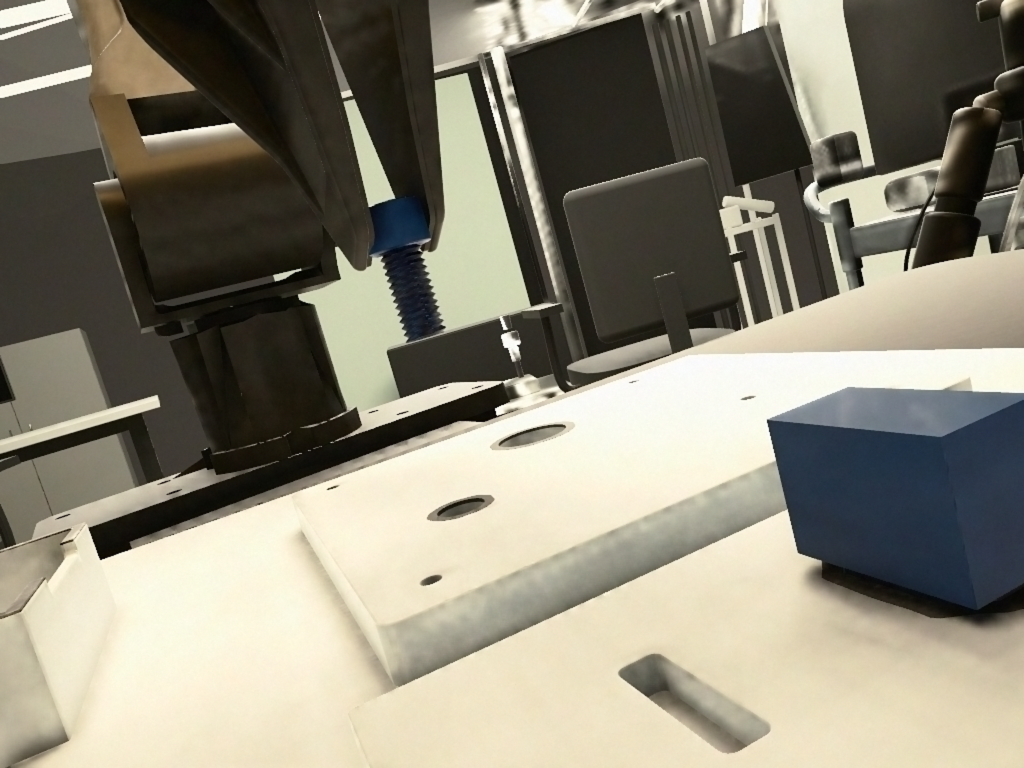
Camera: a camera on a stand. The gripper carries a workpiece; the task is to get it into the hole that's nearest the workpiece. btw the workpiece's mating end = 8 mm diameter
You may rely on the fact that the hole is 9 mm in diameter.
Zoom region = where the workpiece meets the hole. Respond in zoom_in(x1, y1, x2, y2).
zoom_in(160, 90, 640, 570)
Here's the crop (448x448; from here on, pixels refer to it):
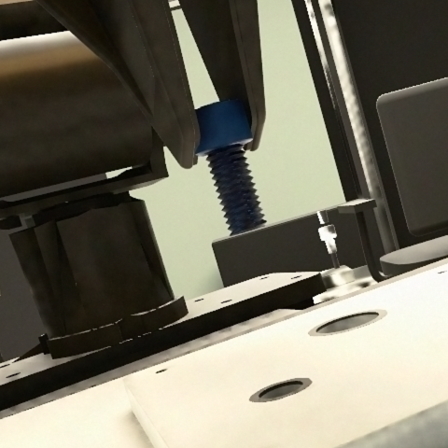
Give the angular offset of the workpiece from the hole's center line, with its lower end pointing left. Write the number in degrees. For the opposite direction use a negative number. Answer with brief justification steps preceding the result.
Lower end at (248, 230)
20 mm back along its center line: (219, 134)
If it were straight, that would be at (220, 133)
The difference has a component of 1.5 px left
At about 5.06 px/mm, that's 1.5 / 5.06 = 0.3 mm
Its top leans asin(0.3 / 20) = 1° that way, so its lower end points right
Answer: -1
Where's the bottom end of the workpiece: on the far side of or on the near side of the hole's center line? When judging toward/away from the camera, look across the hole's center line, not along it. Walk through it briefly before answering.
Lower end at (248, 230), hole at (280, 389)
Gap along the axis ≈ 31.6 mm
Pushed straight in, it lands at (291, 377)
Its miss has a component of 8.6 px to the far side
Scale that way ≈ 1.26 px/mm
Offset = 8.6 / 1.26 = 6.8 mm
Answer: far side
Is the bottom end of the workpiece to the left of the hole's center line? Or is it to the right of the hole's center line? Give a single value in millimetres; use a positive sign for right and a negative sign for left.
2.8
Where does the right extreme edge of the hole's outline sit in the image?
(303, 382)
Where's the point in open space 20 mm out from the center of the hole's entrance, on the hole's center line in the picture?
(252, 293)
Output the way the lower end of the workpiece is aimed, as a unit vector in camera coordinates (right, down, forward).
[0.28, 0.95, 0.11]
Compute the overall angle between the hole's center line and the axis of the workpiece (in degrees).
1
